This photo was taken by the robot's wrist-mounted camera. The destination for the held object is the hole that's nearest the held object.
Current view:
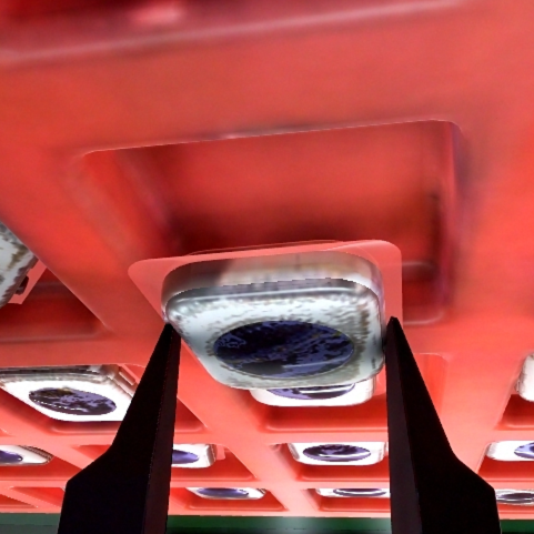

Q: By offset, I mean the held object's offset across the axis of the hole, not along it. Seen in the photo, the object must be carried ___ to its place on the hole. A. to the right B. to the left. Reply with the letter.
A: A

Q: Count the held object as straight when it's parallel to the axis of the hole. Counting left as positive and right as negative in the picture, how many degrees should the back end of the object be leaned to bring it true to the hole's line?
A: 2°

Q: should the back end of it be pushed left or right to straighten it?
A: left

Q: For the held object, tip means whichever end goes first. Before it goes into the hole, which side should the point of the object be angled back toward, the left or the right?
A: It should be angled back toward the right.

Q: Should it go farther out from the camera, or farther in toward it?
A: Farther in toward the camera, 15.1 mm.
